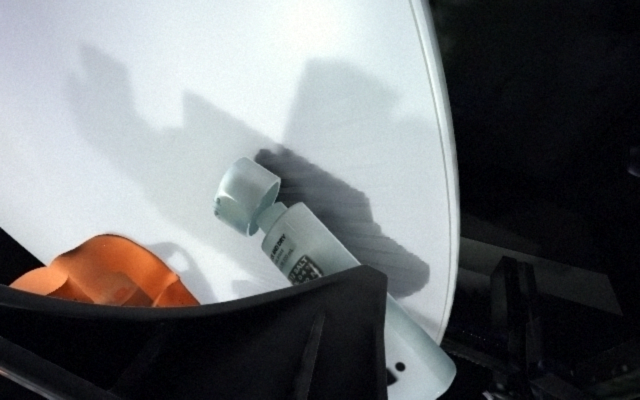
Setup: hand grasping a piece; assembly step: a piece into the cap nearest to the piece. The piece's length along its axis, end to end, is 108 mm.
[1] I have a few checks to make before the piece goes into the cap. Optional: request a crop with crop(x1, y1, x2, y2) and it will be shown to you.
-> crop(210, 130, 390, 310)
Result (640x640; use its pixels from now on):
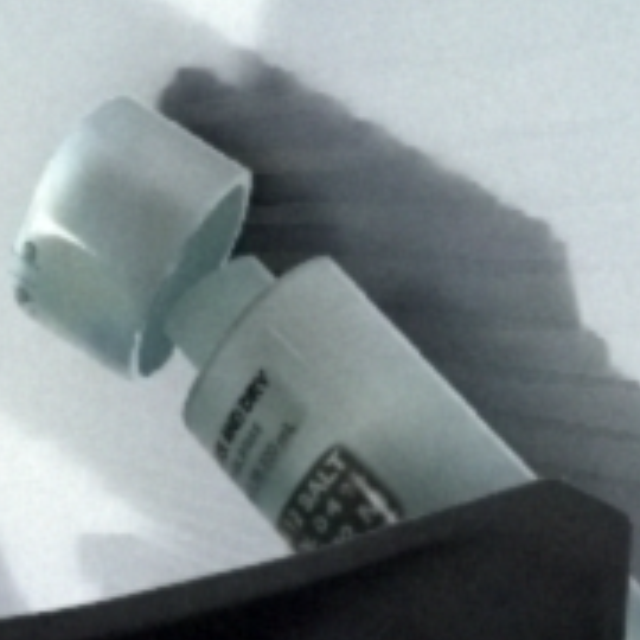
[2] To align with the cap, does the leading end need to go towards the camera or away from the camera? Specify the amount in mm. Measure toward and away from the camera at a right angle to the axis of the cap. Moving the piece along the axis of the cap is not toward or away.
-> Hard to tell from this view: probably between 5.0 mm towards and 6.0 mm away. I'd look again from closer, or from another side.
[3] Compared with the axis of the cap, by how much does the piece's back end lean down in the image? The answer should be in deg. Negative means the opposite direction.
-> 14
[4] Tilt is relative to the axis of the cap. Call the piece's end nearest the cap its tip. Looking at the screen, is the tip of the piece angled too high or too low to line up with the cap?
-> Too high
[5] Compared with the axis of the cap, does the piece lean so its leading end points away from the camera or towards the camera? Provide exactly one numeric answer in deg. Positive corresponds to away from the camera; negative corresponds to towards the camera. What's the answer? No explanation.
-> 13
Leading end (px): x=212, y=297
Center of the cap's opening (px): x=189, y=285
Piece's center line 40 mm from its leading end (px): x=384, y=489
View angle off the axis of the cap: 78 deg
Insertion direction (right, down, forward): [-0.84, -0.53, 0.06]
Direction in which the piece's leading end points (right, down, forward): [-0.67, -0.68, 0.30]
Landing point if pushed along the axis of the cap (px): x=190, y=283
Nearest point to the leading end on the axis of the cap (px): x=211, y=299
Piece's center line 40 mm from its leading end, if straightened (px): x=429, y=436
